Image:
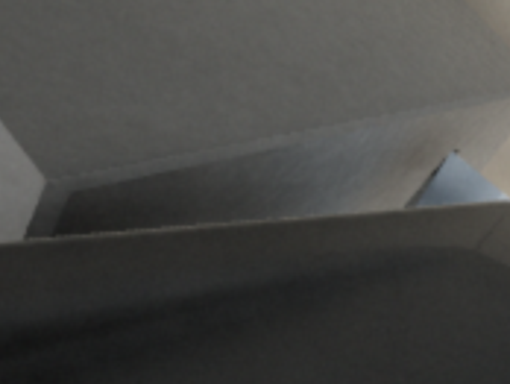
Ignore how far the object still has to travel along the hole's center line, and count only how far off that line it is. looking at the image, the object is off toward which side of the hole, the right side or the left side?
the left side

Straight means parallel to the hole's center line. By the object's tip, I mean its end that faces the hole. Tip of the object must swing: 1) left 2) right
2

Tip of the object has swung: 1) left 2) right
1

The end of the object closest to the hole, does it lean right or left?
It leans left.

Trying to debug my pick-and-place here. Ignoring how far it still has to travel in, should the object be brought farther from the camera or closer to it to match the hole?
Farther

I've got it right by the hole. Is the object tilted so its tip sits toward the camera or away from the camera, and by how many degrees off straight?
Tip toward the camera, 4.5°

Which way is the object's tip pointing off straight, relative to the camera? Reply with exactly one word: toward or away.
toward

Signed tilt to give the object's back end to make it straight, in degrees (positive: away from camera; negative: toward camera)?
-4.5°
